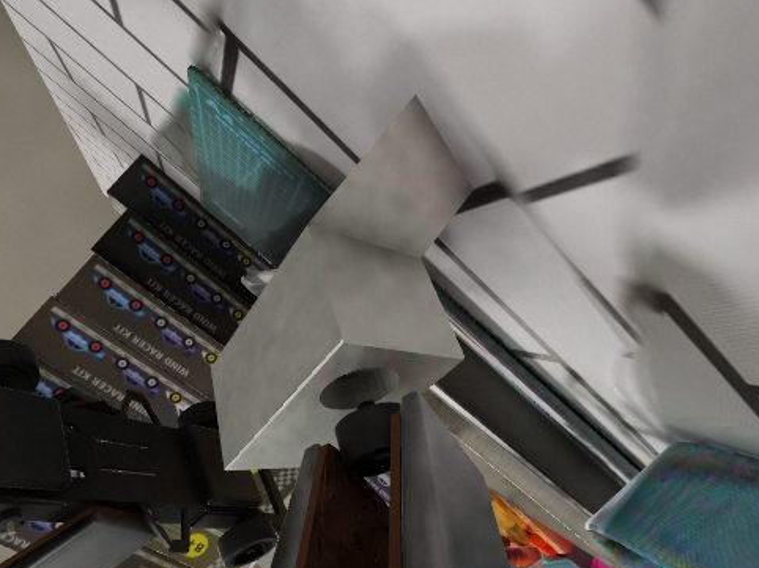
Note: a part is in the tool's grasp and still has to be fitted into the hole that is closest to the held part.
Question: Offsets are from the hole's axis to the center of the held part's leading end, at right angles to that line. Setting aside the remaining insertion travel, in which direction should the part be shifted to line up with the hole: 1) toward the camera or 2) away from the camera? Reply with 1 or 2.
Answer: 1
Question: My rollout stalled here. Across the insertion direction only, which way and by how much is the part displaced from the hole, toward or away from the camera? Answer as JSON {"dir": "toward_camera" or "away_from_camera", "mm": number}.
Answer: {"dir": "away_from_camera", "mm": 3}
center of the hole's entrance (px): (359, 389)
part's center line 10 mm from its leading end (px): (379, 447)
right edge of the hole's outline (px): (398, 377)
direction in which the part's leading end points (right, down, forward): [-0.29, -0.80, 0.53]
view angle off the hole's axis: 64°
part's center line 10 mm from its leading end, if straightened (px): (379, 447)
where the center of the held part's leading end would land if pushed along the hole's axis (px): (362, 394)
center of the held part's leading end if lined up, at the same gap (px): (363, 400)
